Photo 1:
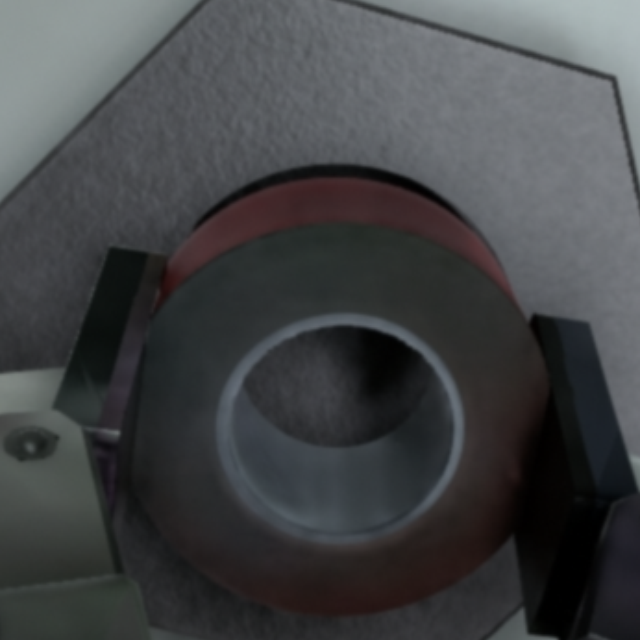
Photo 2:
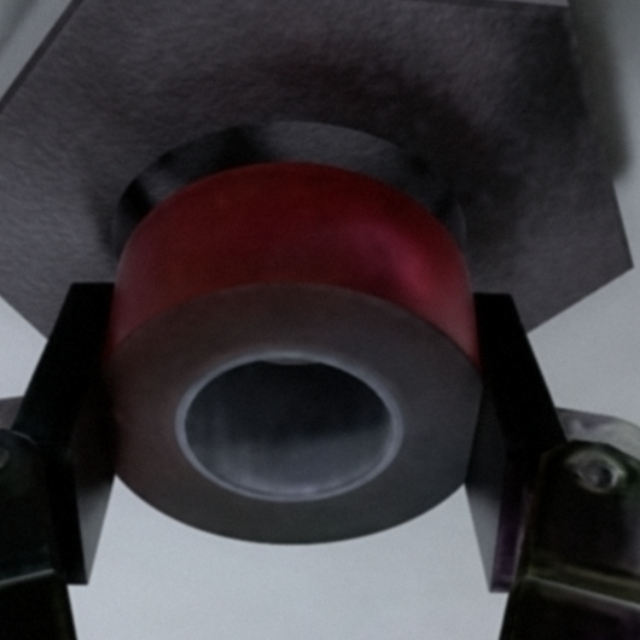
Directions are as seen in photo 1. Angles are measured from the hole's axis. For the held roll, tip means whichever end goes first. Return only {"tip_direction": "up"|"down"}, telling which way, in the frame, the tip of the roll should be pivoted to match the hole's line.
{"tip_direction": "down"}
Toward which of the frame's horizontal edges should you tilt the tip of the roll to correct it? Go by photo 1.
Toward the bottom edge
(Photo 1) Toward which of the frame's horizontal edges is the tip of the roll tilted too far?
Toward the top edge
